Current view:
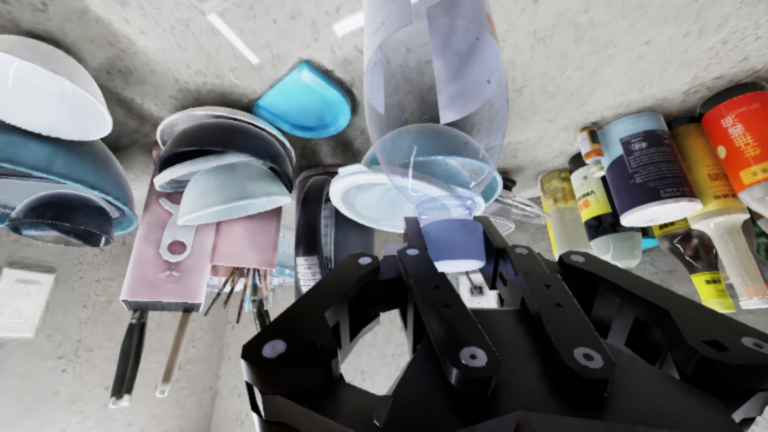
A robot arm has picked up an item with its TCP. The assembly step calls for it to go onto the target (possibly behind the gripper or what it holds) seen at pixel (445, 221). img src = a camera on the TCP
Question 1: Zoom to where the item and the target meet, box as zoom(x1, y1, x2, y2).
zoom(400, 200, 500, 300)
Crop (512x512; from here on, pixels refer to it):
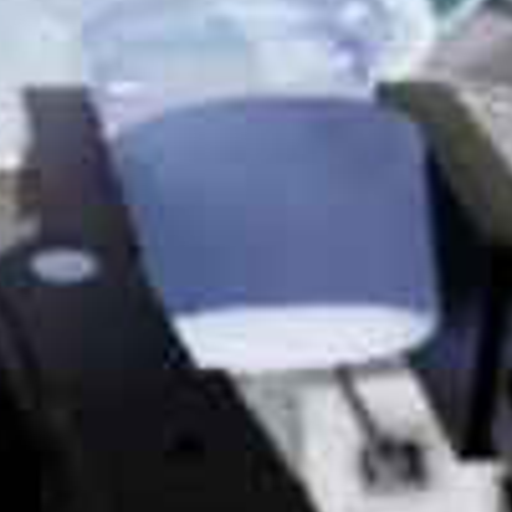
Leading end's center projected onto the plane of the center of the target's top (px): (252, 113)
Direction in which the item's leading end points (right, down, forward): [-0.01, -0.93, 0.35]
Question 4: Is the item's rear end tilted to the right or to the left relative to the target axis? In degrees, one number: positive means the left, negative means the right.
1
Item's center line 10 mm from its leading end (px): (265, 251)
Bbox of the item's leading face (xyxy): [97, 92, 421, 195]
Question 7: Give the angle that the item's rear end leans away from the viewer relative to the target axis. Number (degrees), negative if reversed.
1
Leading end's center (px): (256, 148)
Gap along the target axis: 0.4 cm
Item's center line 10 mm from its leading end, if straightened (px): (267, 250)
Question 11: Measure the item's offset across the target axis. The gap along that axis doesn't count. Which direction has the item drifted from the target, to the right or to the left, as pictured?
It has drifted to the right.
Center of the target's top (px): (233, 108)
